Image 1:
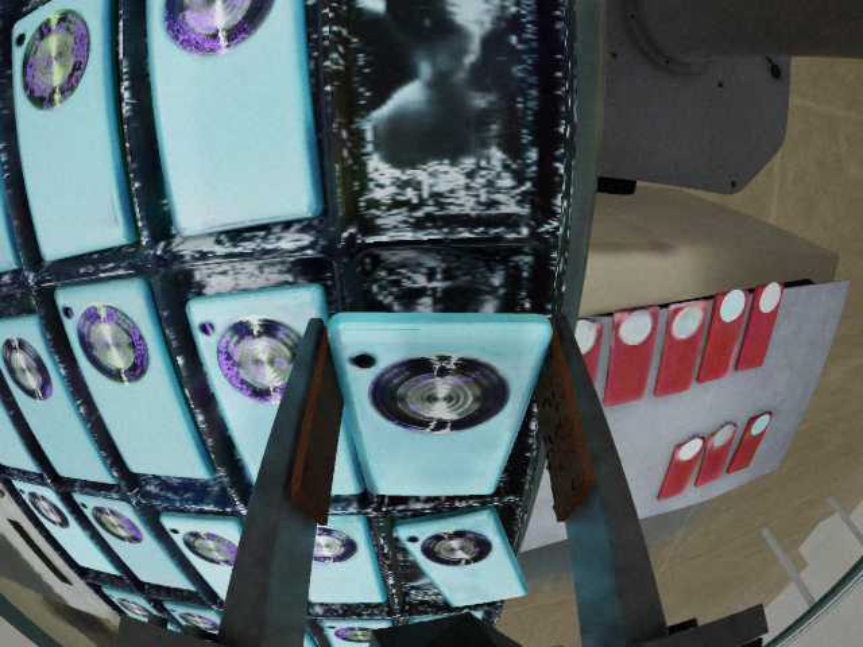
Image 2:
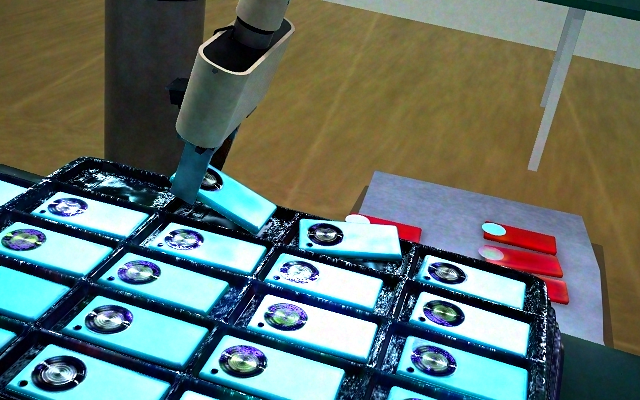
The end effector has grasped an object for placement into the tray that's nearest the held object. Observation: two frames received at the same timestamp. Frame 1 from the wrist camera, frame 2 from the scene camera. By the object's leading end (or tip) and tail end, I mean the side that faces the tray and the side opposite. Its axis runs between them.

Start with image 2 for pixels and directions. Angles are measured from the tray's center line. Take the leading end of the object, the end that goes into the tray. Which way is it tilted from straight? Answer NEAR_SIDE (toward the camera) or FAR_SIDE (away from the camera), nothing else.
FAR_SIDE
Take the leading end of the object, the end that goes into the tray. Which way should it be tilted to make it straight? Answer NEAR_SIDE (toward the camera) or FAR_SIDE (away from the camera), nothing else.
NEAR_SIDE
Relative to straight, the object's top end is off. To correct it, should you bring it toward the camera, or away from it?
away
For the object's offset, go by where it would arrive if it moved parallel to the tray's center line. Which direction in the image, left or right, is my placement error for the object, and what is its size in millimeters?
Left, 10.2 mm
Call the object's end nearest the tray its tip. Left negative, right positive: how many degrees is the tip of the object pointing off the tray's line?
-16°
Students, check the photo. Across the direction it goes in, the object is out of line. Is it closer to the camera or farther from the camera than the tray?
Closer
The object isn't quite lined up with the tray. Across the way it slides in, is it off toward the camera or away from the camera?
toward
